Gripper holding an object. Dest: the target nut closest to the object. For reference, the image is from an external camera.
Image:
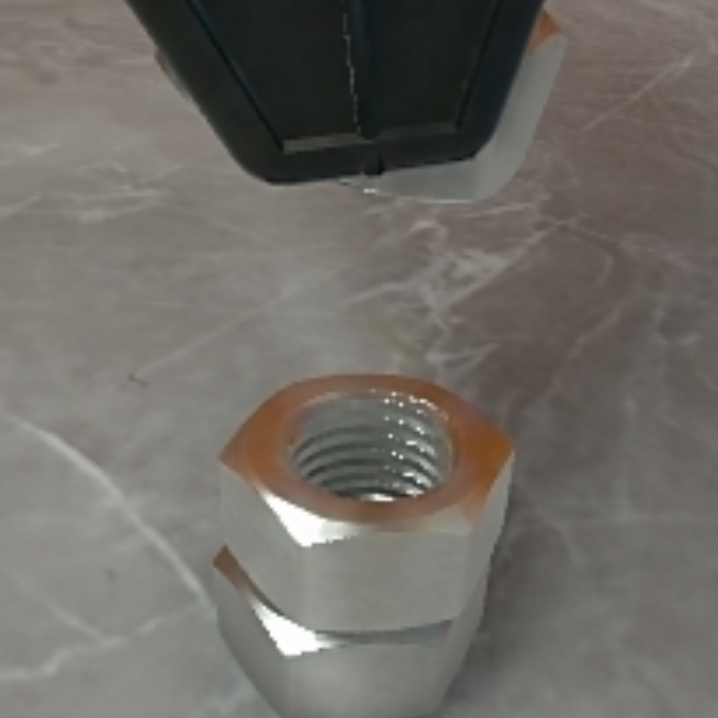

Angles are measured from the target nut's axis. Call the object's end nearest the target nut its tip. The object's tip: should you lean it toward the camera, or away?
away
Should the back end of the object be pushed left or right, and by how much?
Left, 14°
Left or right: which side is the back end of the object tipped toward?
Right
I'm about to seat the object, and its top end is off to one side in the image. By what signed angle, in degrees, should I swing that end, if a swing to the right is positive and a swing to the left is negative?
-14°
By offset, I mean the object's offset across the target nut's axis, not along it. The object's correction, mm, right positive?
3 mm
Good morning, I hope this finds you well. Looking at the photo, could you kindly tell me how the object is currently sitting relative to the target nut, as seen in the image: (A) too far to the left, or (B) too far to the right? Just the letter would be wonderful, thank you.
A
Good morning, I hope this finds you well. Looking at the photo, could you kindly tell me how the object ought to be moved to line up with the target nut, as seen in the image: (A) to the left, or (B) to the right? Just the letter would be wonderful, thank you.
B
